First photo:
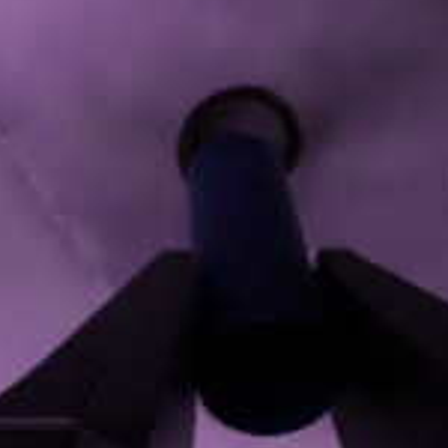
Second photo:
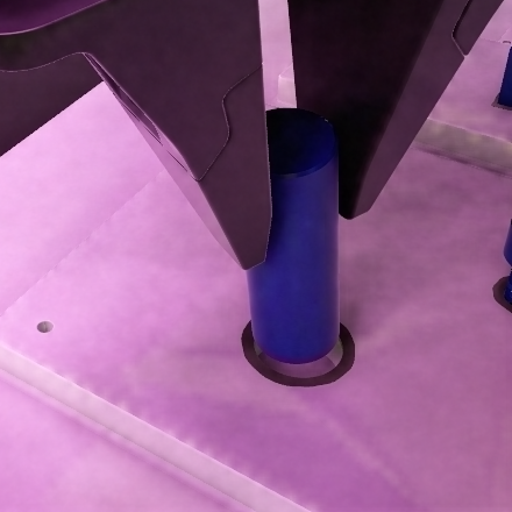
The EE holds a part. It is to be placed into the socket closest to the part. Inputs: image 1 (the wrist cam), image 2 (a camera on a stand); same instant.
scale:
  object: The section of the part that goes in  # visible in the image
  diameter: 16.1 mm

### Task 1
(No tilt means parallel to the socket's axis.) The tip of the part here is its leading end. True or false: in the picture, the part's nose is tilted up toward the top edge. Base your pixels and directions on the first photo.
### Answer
True
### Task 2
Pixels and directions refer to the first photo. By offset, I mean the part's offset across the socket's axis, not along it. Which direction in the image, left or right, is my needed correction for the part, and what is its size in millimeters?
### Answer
Right, 2.5 mm
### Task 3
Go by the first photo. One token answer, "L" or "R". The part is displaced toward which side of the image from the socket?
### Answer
L
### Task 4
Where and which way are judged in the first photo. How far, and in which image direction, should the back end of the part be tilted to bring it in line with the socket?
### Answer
9.7° to the right
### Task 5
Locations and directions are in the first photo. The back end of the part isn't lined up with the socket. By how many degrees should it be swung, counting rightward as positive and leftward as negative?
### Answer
+9.7°
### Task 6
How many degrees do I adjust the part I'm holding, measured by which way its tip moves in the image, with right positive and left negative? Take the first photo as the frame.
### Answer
-9.7°
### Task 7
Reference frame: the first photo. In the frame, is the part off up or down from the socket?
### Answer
down
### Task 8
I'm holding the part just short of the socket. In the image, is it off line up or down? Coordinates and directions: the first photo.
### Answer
down
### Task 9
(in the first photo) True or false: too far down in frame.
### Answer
True
